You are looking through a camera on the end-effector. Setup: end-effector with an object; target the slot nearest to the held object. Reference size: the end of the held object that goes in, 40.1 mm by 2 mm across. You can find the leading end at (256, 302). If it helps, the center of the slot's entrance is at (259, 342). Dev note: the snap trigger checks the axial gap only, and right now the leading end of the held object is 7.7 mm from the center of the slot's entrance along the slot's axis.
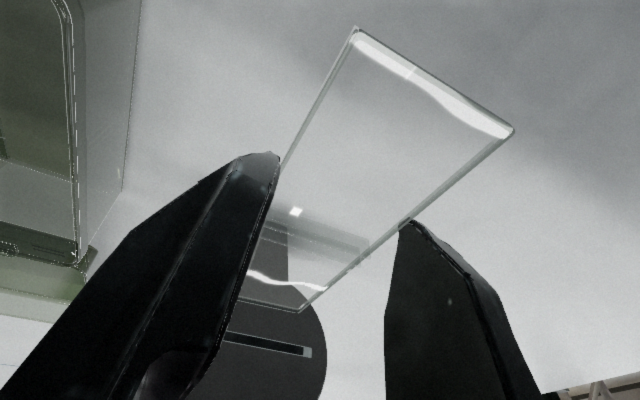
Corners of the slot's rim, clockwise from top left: (212, 328), (303, 347), (303, 355), (209, 337)
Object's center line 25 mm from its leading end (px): (278, 278)
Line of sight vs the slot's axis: 26.2 degrees
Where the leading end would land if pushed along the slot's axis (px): (250, 309)

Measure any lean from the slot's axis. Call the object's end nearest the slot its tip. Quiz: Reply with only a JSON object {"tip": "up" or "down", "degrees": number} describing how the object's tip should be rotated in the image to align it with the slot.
{"tip": "down", "degrees": 2.9}

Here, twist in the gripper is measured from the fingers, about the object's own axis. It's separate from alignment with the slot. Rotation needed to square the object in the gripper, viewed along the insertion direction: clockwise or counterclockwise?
Clockwise

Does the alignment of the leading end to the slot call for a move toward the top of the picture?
No

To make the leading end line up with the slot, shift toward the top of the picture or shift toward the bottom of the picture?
Down

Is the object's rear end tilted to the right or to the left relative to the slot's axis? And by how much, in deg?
1.5 degrees left

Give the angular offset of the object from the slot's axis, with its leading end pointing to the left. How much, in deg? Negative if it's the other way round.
-1.5
